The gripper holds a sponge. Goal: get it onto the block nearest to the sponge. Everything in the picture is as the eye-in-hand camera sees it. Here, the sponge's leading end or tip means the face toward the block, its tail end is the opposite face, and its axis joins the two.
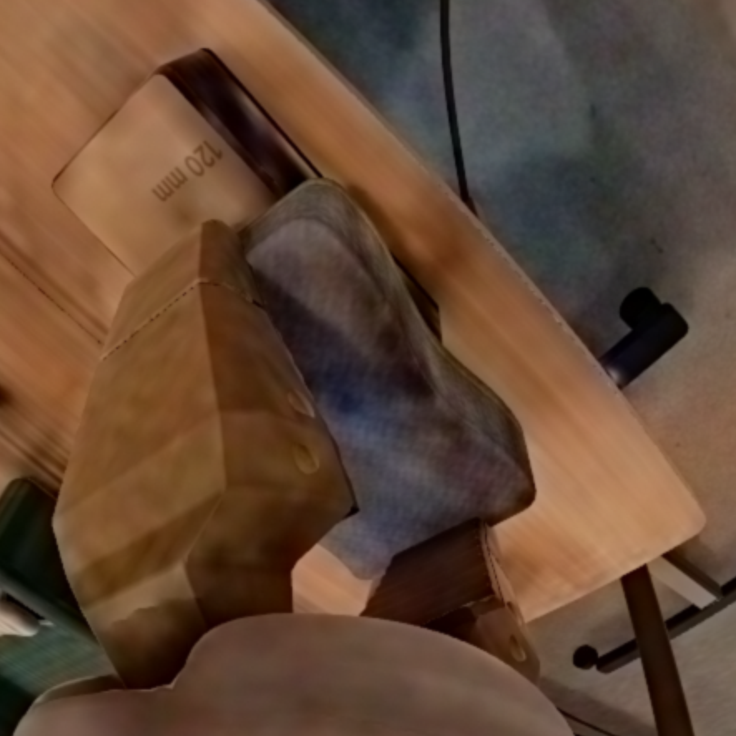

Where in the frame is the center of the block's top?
[247, 282]
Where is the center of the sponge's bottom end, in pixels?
[343, 377]
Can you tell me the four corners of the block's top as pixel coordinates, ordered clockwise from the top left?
[164, 58], [449, 374], [314, 454], [44, 187]
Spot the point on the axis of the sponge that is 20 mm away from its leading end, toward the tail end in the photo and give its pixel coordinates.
[338, 416]
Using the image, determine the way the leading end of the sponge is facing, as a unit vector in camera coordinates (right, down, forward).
[0.09, -0.45, 0.89]
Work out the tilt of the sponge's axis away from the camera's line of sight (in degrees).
35°
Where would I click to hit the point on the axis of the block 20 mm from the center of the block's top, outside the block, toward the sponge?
[232, 315]
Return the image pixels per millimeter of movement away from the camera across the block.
2.9
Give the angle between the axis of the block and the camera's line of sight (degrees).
30°
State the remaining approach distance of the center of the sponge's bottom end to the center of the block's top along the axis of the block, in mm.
1.7 mm
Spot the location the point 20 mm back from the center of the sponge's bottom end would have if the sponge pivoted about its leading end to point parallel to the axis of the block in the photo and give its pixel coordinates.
[338, 417]
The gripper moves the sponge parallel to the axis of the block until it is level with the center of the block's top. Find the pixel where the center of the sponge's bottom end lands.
[343, 374]
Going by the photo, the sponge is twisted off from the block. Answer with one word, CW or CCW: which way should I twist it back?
CCW
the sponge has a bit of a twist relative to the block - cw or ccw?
cw
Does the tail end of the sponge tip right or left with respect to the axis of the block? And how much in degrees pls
0°
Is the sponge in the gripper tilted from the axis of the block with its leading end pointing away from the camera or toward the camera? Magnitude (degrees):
Away, 1°
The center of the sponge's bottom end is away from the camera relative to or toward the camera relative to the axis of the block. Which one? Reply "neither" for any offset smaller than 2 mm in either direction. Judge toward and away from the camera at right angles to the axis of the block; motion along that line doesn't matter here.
Away
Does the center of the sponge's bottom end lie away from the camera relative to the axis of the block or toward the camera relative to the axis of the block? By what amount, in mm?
Away, 23.6 mm
